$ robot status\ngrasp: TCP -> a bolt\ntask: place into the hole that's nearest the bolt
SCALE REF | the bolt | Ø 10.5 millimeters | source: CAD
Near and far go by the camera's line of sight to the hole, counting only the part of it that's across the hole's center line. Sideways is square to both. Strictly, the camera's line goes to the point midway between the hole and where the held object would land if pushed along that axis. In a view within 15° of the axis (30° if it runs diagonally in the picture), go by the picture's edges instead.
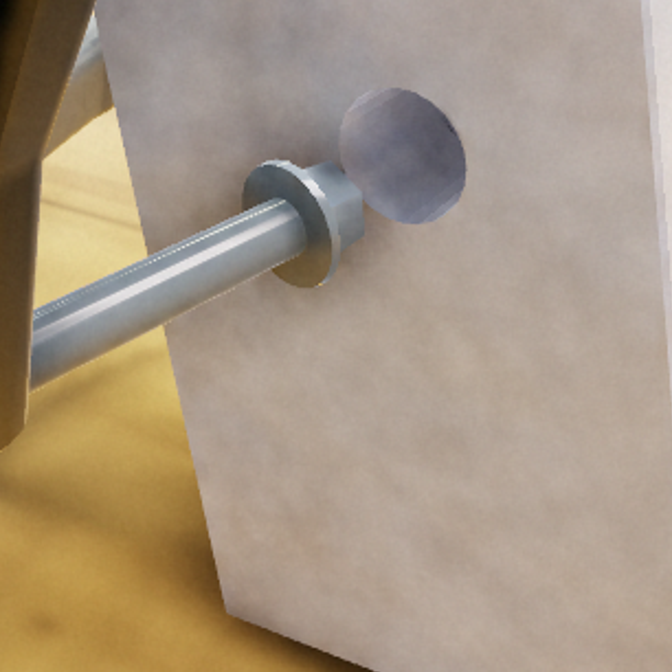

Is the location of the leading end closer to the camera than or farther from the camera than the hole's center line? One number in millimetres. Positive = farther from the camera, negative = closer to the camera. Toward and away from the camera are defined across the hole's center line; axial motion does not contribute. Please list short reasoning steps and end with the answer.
Leading end at [338, 200], hole at [400, 157]
Gap along the axis ≈ 3.2 mm
Pushed straight in, it lands at [359, 186]
Its miss has a component of 50.7 px farther from the camera
Scale that way ≈ 9.6 px/mm
Offset = 50.7 / 9.6 = 5.3 mm
Answer: 5.3

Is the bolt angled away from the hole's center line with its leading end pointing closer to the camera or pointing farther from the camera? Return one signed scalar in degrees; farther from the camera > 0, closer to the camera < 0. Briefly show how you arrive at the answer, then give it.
If it were straight, the bolt would be seen about 40° from end-on
It's seen about 51° from end-on
Its tail end leans 51 - 40 = 11° farther from the camera, so its leading end points closer to the camera
Answer: -11

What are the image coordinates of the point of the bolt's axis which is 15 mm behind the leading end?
[195, 271]

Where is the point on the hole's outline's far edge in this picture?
[353, 189]

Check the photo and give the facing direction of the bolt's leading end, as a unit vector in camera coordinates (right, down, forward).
[0.73, -0.30, 0.62]

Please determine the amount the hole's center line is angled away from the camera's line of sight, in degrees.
36

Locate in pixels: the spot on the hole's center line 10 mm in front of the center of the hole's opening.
[334, 202]

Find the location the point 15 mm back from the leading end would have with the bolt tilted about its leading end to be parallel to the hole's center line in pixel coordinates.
[226, 278]
